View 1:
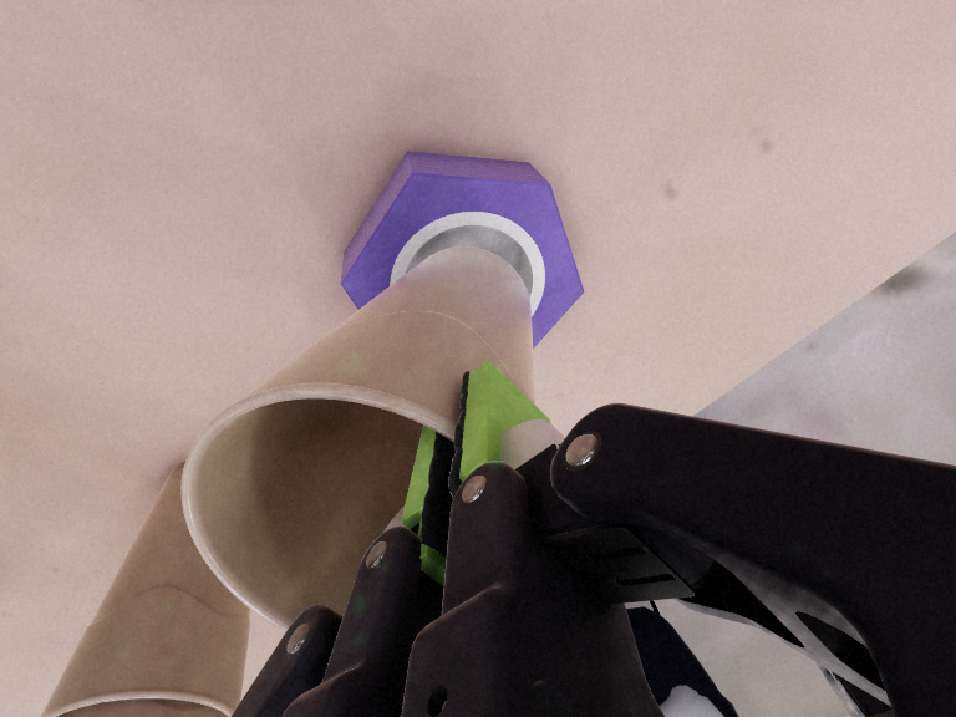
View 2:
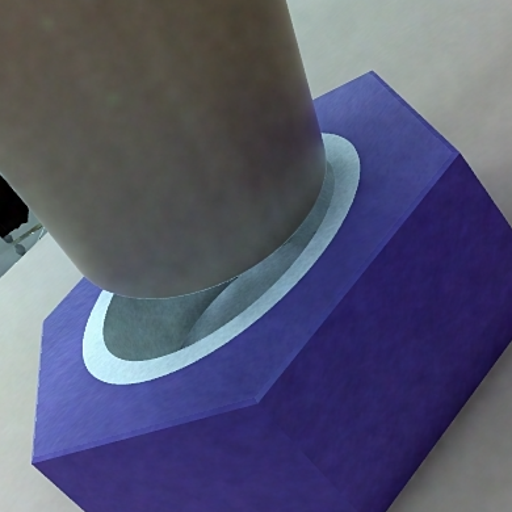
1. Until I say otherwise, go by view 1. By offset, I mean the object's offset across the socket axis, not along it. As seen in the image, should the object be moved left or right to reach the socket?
Right
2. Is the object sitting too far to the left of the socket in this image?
Yes
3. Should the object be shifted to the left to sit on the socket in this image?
No
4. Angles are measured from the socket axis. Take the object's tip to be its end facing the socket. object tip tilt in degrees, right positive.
16
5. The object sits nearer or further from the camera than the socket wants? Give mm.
Further, 4.0 mm.
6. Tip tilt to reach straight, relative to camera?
14° toward the camera.
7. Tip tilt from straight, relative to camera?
14° away from the camera.
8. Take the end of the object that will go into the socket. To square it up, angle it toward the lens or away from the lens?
Toward the lens
